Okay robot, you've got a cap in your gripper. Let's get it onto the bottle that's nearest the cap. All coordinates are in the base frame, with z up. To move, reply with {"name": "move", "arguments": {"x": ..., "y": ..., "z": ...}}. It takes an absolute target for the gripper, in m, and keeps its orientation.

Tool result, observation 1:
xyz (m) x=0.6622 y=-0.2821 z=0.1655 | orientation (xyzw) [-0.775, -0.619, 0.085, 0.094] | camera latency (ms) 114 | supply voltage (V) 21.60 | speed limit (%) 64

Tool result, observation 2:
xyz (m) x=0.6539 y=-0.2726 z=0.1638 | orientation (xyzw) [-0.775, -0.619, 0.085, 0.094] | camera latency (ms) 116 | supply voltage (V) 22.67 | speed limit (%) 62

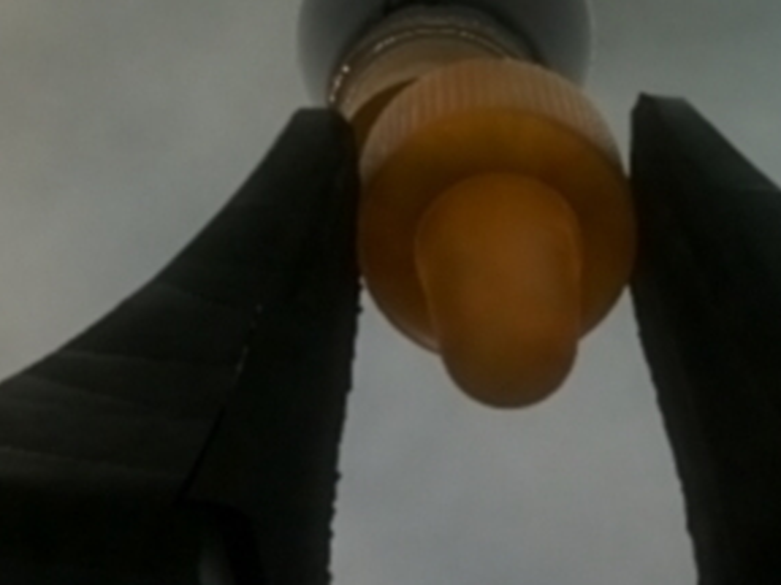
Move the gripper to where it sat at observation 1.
{"name": "move", "arguments": {"x": 0.6622, "y": -0.2821, "z": 0.1655}}
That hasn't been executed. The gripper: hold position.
{"name": "move", "arguments": {"x": 0.6539, "y": -0.2726, "z": 0.1638}}
